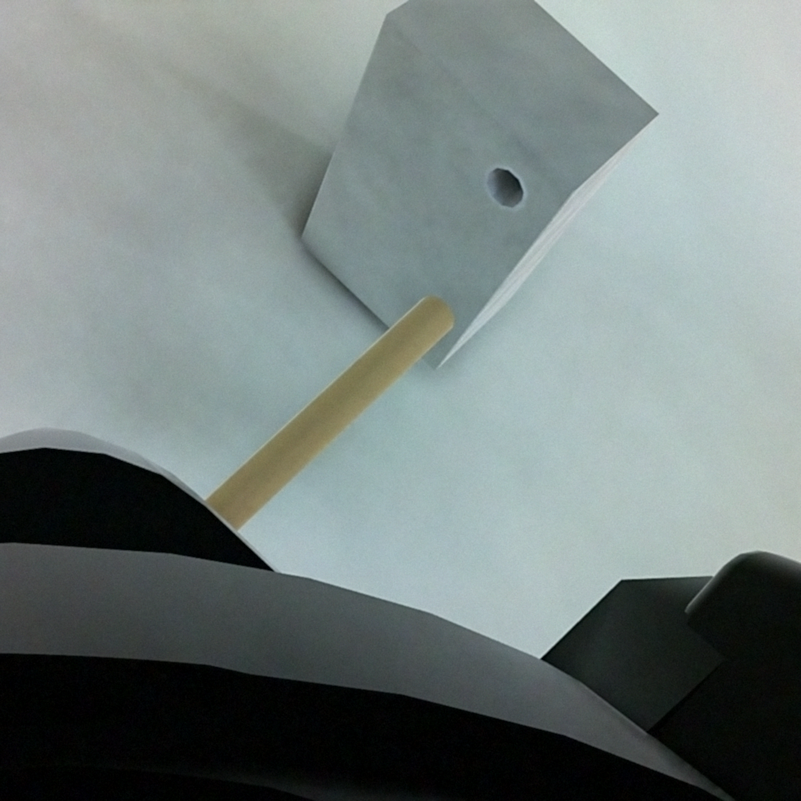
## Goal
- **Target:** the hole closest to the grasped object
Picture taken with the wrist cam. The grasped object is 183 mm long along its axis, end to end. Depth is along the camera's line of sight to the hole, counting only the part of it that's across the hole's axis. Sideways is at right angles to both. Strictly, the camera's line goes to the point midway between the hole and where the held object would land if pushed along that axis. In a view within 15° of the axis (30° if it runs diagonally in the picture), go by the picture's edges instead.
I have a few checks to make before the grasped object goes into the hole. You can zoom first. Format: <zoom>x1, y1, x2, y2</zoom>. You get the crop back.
<zoom>300, 0, 740, 440</zoom>
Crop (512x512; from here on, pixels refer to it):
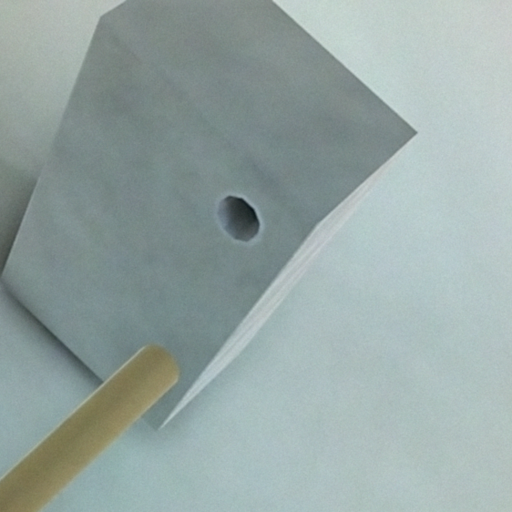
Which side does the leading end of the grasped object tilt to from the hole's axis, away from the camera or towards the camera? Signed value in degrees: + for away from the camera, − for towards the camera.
3
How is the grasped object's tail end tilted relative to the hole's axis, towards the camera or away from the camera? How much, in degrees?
Towards, 3 deg
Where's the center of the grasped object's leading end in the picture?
x=159, y=364
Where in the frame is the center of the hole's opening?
x=238, y=219
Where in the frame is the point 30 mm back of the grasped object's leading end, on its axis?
x=20, y=494
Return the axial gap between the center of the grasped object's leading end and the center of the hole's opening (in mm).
28.7 mm
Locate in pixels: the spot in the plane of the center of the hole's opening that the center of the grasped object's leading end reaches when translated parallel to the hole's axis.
x=273, y=261
